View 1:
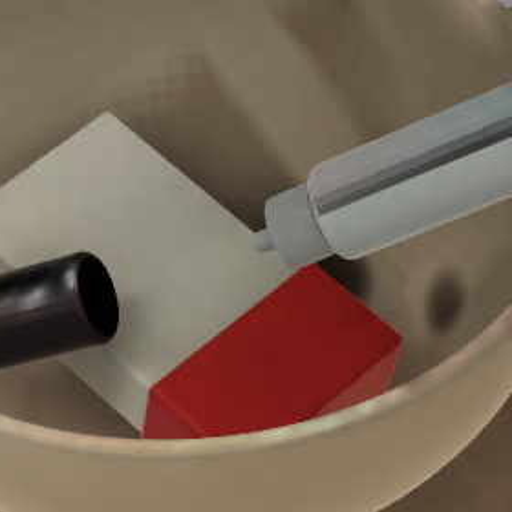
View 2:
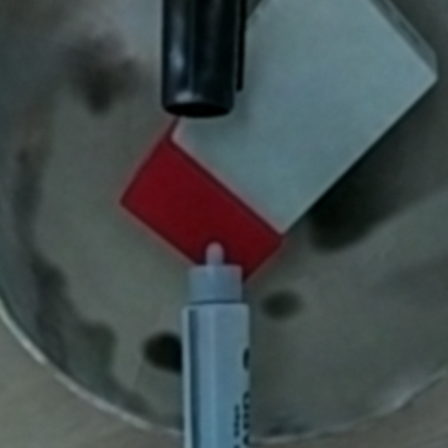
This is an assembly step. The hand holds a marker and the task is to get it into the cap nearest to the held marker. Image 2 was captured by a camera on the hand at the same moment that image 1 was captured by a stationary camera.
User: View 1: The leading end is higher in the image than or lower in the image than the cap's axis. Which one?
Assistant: higher
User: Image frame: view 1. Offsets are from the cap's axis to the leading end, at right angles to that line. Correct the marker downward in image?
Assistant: Yes
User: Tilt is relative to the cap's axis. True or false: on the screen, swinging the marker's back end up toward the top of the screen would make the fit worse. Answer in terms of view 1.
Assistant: True
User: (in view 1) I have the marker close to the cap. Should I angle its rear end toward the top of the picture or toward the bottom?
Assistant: Bottom
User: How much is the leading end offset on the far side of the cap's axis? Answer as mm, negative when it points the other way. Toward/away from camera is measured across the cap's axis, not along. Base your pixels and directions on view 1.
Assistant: 4
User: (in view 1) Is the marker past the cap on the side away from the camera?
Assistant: Yes
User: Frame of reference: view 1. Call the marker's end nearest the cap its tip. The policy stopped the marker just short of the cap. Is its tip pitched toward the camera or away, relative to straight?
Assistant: Its tip is pitched away from the camera.
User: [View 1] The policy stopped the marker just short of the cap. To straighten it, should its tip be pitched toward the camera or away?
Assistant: Its tip should be pitched toward the camera.
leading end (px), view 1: (253, 245)
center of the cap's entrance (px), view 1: (98, 296)
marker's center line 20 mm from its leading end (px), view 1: (372, 196)
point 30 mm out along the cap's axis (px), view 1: (278, 248)
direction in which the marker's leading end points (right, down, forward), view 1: [-0.79, 0.32, 0.52]
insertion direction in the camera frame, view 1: [-0.85, 0.20, 0.49]
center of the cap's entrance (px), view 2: (197, 111)
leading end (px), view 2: (214, 243)
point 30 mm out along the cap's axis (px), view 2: (193, 268)
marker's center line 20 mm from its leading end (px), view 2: (216, 337)
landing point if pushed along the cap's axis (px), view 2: (219, 113)
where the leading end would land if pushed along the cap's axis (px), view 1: (108, 284)
